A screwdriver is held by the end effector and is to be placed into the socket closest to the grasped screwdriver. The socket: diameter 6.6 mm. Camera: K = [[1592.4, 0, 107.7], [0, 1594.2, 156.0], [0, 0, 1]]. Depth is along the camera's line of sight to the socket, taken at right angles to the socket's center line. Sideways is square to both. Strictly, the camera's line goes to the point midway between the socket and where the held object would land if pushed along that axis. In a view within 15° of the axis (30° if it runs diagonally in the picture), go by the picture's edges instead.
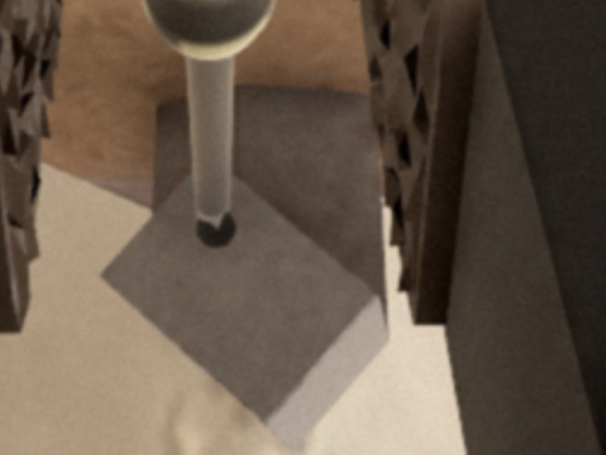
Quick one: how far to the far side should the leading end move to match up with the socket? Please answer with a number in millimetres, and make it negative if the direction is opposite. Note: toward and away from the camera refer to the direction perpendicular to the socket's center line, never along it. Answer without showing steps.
0.5
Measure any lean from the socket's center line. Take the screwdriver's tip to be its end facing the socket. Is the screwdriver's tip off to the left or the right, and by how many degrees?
The left, 7°
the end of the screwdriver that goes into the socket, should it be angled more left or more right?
right
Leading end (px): (212, 220)
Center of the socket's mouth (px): (216, 228)
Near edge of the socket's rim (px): (226, 244)
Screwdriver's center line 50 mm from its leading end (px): (211, 129)
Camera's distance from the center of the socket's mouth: 26.1 cm
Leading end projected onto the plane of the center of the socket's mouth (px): (218, 230)
